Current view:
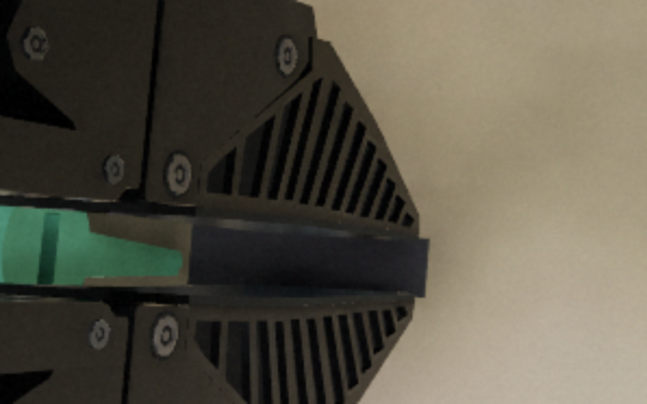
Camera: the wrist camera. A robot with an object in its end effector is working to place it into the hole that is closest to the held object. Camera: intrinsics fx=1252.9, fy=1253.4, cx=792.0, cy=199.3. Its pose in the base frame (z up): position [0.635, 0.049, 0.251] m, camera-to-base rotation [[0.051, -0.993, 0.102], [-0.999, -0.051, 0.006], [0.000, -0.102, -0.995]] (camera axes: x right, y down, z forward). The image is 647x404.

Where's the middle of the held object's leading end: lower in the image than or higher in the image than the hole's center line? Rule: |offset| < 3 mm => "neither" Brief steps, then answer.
Leading end at [191, 254], hole at [48, 250]
Gap along the axis ≈ 23.7 mm
Pushed straight in, it lands at [47, 246]
Its miss has a component of 4.1 px toward the top of the picture
Scale that way ≈ 6.1 px/mm
Offset = 4.1 / 6.1 = 0.7 mm
=> neither
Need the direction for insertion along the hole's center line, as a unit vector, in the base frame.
[0.00, 1.00, 0.00]
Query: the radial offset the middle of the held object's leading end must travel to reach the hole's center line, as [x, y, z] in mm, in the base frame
[-0.6, 0.0, -0.5]
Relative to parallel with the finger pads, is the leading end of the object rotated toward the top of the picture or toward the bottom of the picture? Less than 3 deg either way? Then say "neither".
neither
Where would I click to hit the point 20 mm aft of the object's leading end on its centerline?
[316, 261]
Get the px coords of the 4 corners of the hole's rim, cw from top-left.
[44, 211], [60, 213], [52, 290], [36, 289]
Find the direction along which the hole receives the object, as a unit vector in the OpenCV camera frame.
[-1.00, -0.05, 0.01]
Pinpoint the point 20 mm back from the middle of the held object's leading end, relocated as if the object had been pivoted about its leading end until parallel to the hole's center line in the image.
[312, 260]
